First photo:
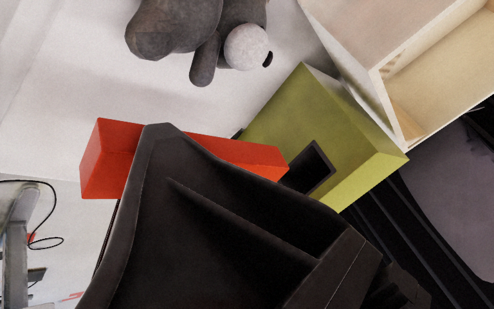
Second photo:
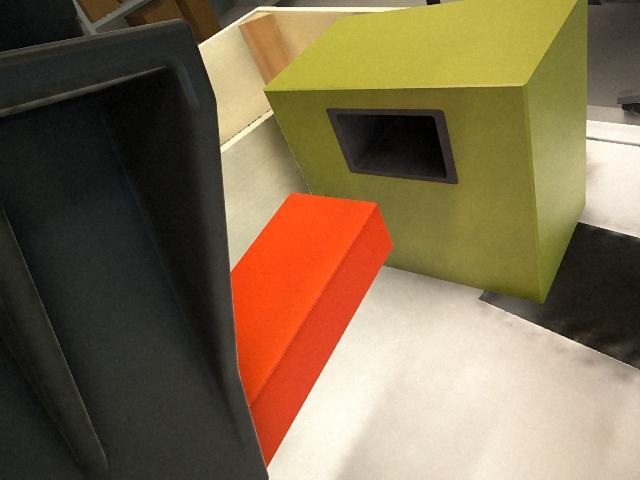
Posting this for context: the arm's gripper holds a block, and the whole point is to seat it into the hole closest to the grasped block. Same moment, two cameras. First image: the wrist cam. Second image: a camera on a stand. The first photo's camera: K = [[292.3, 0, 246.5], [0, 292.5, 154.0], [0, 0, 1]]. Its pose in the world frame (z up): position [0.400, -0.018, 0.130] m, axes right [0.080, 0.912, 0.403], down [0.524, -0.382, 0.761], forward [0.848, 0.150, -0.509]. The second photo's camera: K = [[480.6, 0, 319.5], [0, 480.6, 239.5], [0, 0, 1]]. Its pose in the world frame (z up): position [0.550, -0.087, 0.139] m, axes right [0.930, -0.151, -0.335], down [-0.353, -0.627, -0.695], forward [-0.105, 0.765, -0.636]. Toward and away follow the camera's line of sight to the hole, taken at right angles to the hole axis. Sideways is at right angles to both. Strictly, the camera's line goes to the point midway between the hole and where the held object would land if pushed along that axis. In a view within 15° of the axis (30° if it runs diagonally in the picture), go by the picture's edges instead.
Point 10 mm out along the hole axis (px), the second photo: (374,166)
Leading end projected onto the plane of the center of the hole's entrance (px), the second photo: (395,147)
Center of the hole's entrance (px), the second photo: (390,145)
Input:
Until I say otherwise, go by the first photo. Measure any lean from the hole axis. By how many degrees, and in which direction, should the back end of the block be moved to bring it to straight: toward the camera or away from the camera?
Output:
3°, toward the camera
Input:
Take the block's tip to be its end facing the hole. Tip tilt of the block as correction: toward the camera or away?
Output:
As correction, the tip should be tilted 3° away from the camera.
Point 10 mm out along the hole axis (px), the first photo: (293,174)
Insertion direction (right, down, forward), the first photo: [0.71, 0.09, 0.70]
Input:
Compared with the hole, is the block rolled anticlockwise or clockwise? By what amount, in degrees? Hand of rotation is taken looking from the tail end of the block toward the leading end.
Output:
0°
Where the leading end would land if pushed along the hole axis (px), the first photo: (301,175)
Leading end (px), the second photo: (341,217)
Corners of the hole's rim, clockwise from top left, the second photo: (335,113), (434,115), (448,178), (355,168)
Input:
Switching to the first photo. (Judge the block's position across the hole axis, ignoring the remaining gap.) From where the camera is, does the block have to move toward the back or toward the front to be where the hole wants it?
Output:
front
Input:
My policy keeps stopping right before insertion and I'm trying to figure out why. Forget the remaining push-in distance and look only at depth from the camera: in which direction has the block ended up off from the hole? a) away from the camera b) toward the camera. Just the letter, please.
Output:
a
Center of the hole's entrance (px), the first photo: (303,174)
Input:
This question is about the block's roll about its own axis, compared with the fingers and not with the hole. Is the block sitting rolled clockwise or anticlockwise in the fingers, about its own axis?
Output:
Clockwise
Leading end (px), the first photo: (268,173)
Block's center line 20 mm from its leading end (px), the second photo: (303,275)
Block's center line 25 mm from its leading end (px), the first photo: (233,170)
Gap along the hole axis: 31 mm
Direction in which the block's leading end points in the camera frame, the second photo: [0.49, -0.73, 0.47]
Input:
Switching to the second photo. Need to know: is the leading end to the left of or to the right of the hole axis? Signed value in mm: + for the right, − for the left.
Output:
2
